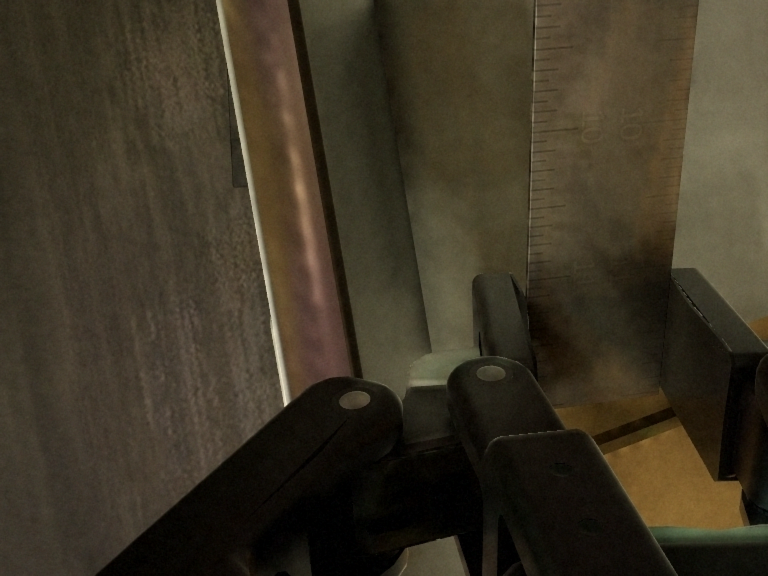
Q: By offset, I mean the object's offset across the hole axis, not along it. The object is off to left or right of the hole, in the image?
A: Left
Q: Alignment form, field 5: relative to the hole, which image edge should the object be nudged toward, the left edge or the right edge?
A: Right edge
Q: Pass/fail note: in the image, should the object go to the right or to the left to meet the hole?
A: To the right
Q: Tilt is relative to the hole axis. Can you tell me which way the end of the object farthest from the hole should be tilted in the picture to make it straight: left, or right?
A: Left
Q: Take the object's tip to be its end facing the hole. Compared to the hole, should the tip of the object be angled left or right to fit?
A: Right.
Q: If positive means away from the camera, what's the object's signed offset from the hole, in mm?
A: -7 mm
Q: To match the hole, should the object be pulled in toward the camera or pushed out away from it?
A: Pushed out
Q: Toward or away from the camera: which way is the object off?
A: Toward the camera
